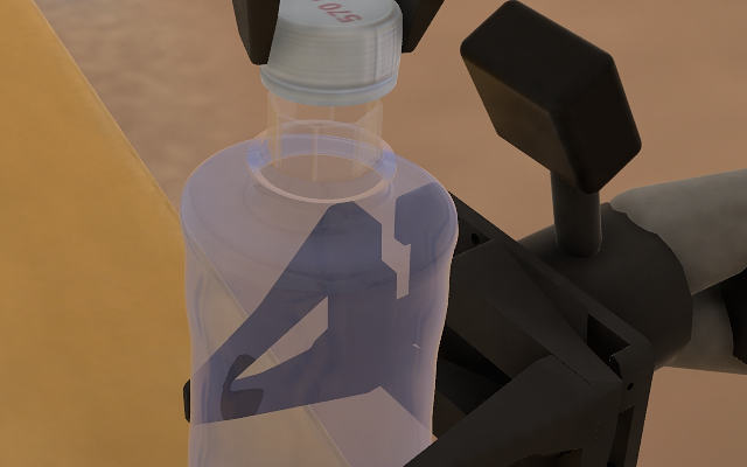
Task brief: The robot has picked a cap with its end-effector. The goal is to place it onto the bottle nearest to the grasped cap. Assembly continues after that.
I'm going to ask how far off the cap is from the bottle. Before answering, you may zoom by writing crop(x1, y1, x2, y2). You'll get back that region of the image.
crop(220, 0, 460, 240)
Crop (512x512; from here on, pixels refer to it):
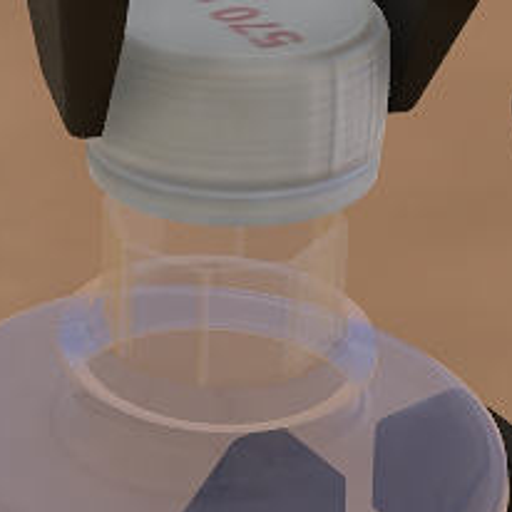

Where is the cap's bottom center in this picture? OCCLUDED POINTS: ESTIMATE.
x=233, y=169

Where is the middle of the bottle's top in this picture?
x=224, y=210

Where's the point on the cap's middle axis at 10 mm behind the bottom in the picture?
x=234, y=84

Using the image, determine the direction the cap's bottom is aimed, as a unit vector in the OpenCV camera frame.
[-0.03, 0.87, 0.48]

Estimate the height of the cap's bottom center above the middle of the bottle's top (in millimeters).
6

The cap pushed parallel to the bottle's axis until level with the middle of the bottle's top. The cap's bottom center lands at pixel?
x=231, y=218

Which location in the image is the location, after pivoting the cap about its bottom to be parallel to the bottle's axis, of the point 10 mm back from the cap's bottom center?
x=236, y=89

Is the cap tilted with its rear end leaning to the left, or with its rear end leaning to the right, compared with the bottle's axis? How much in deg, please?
1° left

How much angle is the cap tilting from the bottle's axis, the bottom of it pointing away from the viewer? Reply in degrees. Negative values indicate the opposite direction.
-7

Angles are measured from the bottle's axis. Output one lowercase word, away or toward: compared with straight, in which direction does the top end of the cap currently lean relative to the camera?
away
